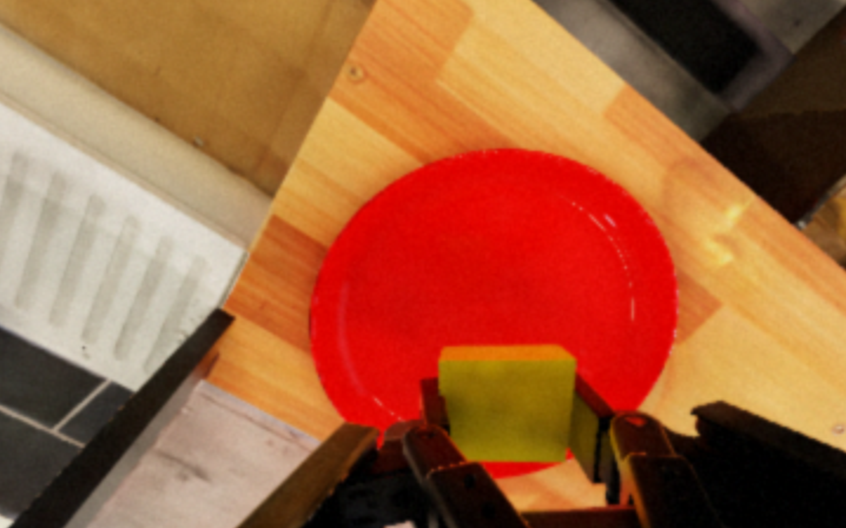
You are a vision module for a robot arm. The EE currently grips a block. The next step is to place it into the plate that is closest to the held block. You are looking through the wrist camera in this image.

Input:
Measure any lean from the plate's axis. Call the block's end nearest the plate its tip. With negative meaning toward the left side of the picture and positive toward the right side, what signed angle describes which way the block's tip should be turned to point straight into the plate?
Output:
-5°
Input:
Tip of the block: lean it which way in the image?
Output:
Left
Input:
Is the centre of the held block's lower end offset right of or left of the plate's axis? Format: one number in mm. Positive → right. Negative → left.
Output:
-1.1
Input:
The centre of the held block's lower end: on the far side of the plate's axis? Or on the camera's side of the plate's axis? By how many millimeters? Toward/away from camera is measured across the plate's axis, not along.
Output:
Camera's side, 14.4 mm
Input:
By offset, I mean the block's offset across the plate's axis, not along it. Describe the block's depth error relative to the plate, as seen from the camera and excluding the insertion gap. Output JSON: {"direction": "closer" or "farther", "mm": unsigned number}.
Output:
{"direction": "closer", "mm": 14.4}
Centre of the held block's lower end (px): (499, 391)
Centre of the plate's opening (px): (489, 343)
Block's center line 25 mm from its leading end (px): (503, 434)
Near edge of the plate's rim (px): (439, 164)
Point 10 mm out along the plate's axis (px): (491, 352)
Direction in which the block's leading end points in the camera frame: [0.12, -0.47, 0.87]
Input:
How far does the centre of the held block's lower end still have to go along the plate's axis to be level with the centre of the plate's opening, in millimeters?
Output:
Hard to tell from this far: about 52 to 78 mm. A closer look would settle it.
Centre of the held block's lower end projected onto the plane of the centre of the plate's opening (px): (480, 319)
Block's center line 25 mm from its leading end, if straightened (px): (511, 433)
